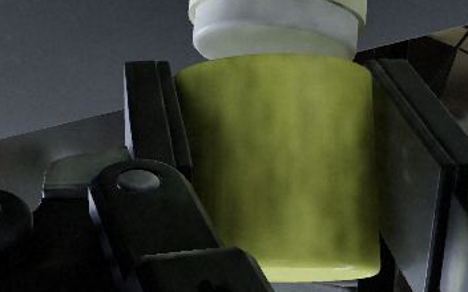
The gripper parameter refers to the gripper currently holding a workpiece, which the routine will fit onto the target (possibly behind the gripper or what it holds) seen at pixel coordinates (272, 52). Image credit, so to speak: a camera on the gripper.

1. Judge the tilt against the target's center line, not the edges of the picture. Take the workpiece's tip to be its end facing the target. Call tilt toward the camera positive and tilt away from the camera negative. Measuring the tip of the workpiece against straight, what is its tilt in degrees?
+3°

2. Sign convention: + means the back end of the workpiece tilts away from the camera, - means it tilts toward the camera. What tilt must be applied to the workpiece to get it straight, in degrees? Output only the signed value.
-3

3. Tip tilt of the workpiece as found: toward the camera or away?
As found, the tip is tilted 3° toward the camera.

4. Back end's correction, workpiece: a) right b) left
b

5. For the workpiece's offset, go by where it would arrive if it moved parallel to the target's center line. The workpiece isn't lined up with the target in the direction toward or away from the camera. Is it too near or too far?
Too far

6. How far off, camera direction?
2.4 mm too far from the camera.

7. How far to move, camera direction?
2.4 mm toward the camera.
